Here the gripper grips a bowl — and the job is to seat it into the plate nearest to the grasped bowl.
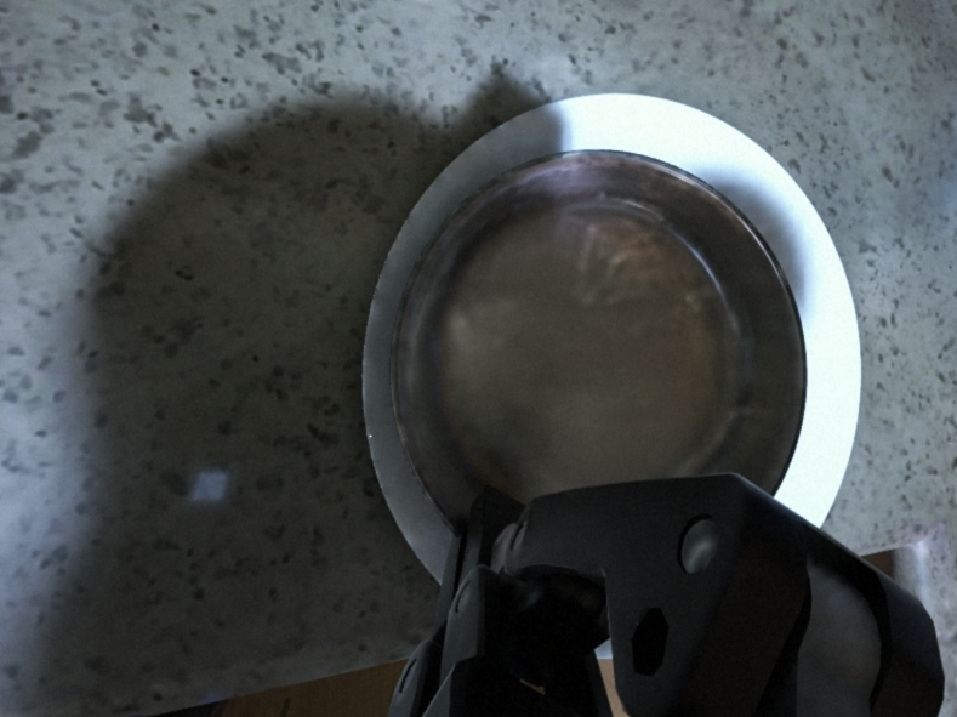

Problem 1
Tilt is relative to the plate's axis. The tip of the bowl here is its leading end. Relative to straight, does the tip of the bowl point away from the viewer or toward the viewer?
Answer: away

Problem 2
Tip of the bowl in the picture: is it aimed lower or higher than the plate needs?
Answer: lower

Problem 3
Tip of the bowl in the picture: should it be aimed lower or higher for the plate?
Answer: higher

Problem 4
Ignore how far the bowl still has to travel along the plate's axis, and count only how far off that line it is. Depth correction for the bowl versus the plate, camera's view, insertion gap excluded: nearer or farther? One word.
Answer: farther
